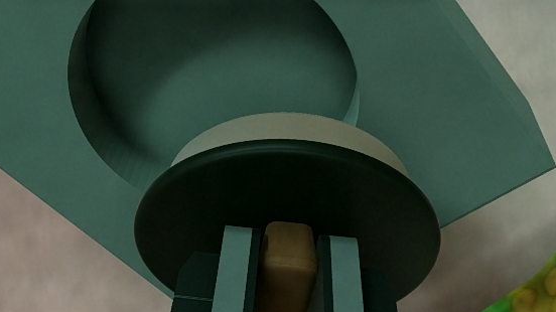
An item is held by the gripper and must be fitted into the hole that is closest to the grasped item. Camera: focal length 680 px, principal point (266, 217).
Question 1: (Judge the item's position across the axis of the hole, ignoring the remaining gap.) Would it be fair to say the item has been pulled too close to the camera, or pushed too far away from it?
pushed
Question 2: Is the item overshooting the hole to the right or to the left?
right
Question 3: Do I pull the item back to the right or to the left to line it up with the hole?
left
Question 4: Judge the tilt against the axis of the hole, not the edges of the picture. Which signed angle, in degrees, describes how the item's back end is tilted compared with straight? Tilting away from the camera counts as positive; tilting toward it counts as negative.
+12.1°
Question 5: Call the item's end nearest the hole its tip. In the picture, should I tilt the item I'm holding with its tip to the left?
No
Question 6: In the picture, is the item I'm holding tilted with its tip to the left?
Yes
